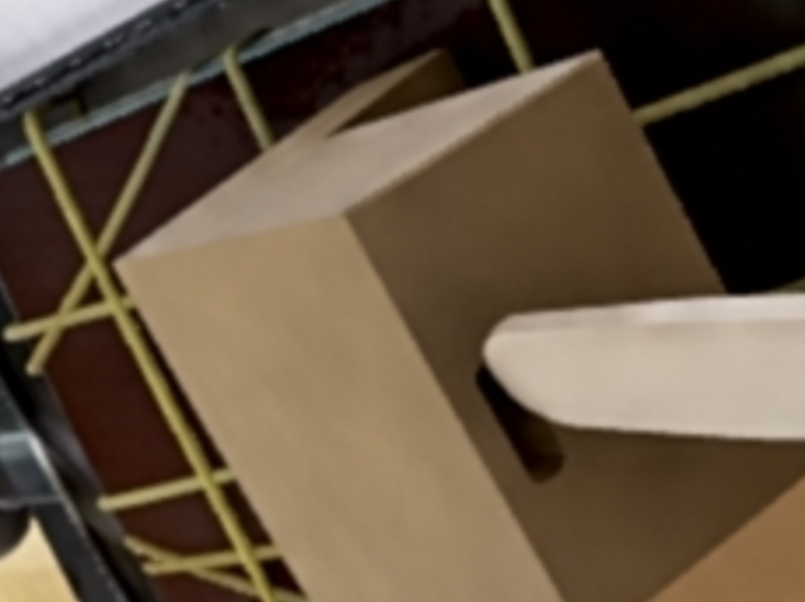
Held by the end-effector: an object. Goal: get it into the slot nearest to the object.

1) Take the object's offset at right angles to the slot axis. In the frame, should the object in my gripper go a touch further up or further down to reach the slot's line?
down

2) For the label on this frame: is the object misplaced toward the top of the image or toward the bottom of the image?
Top

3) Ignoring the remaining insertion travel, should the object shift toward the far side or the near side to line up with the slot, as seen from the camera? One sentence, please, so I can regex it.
It should shift toward the far side.

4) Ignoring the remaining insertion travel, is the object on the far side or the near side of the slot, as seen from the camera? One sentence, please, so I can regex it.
It is on the near side.

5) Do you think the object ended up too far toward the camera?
Yes

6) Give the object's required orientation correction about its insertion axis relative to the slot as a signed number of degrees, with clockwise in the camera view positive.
9.4°

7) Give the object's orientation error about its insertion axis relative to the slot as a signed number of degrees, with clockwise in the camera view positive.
-9.4°

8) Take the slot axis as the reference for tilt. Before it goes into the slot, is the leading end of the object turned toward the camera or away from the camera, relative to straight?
away

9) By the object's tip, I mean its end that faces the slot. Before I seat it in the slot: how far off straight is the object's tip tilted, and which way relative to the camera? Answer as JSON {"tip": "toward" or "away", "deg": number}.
{"tip": "away", "deg": 3.0}

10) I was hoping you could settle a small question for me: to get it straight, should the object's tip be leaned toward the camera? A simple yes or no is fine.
Yes
